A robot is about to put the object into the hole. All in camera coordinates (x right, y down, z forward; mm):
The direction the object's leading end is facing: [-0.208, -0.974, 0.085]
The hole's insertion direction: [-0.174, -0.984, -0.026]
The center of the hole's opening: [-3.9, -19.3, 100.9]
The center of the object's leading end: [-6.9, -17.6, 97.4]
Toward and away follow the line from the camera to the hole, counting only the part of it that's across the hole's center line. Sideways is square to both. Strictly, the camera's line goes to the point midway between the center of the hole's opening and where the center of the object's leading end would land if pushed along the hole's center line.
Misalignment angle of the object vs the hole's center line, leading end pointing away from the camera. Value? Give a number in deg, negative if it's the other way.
6.4

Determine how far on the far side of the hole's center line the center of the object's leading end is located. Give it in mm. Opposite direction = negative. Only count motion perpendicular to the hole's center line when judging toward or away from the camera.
-3.4

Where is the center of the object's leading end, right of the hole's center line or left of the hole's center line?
Left

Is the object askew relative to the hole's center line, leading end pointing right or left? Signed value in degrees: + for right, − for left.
-1.9
